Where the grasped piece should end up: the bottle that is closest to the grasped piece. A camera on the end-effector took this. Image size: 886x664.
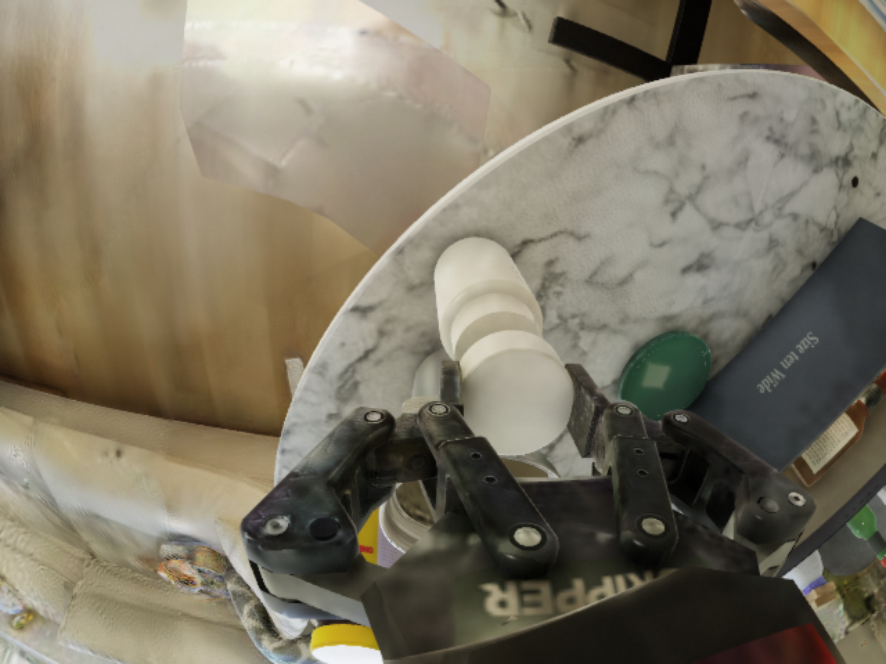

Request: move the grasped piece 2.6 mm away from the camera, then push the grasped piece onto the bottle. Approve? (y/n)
No. That move goes the wrong way. Swing the grasped piece's tail end 9° away from the camera, pivoting on its leading end. Move the grasped piece 2.6 mm towards the camera. Then slide it straight on.
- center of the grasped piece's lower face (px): (509, 383)
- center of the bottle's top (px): (500, 353)
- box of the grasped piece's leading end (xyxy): [453, 330, 562, 430]
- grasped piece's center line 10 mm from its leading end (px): (513, 395)
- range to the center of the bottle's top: 18.9 cm
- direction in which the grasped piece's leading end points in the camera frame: [-0.01, -0.35, 0.94]
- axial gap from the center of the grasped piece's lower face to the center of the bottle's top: 18.8 mm
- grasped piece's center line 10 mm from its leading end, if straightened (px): (514, 398)
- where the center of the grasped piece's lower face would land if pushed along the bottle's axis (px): (501, 358)
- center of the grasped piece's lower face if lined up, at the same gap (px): (508, 378)
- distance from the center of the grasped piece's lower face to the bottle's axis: 2.6 mm
